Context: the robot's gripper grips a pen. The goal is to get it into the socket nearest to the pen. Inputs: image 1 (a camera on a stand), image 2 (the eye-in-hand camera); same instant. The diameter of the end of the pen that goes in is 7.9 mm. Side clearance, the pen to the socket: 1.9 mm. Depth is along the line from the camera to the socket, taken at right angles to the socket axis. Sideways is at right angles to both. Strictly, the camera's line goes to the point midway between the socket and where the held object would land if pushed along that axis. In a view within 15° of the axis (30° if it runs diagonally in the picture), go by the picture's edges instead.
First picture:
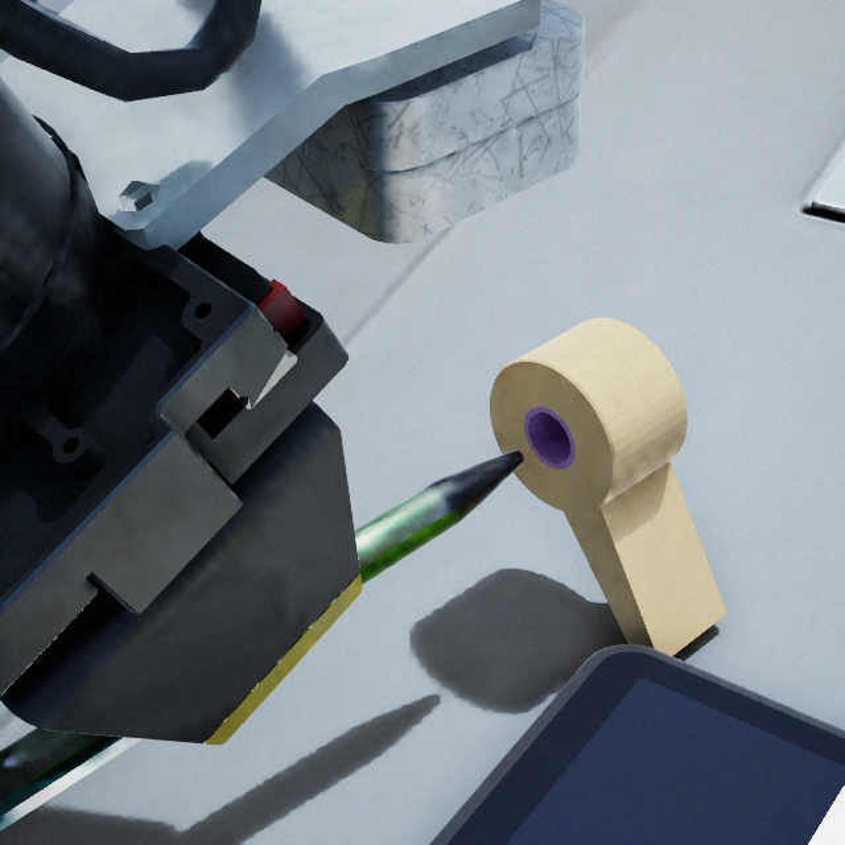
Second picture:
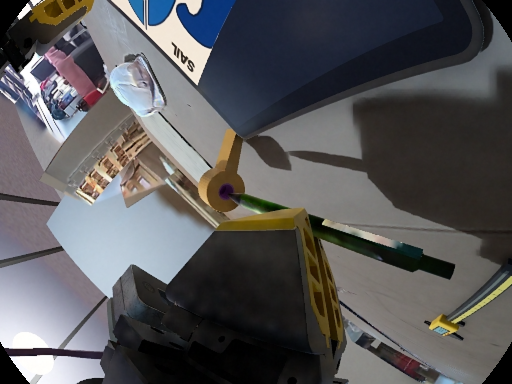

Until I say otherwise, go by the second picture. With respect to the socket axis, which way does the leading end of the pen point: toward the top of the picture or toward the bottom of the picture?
Down
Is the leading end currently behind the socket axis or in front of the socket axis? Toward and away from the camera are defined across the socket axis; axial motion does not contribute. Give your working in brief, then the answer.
The second picture: leading end at [228, 194], socket at [226, 191]
The first picture: leading end at [522, 454], socket at [549, 438]
Let g be the gap along the axis, d the offset away from the second picture's camera, and s the offset downward in the second picture
s ≈ 1.3 mm
In the second picture it looks 2.5 mm out along the axis: 0.45 g + 0.89 d - 0.01 s = 2.5
In the first picture it looks 6.3 mm out along the axis: 0.79 g + 0.54 d - 0.29 s = 6.3
Solving: g = 10.0 mm, d = -2.2 mm
Answer: In front
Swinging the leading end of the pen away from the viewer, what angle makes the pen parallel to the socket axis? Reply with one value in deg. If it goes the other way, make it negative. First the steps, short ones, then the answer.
Leading end at [228, 194]
50 mm back along its center line: [272, 210]
If it were straight, that would be at [265, 213]
The difference has a component of 5.2 px away from the viewer
At about 1.32 px/mm, that's 5.2 / 1.32 = 3.9 mm
Its rear end leans asin(3.9 / 50) = 4° that way, so its leading end points toward the viewer
Answer: +4
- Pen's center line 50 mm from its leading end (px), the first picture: [329, 576]
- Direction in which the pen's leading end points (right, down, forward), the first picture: [0.76, -0.45, 0.48]
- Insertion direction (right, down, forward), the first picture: [0.72, -0.41, 0.56]
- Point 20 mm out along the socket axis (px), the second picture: [237, 197]
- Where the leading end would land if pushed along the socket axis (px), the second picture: [223, 192]
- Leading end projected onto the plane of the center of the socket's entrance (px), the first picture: [555, 433]
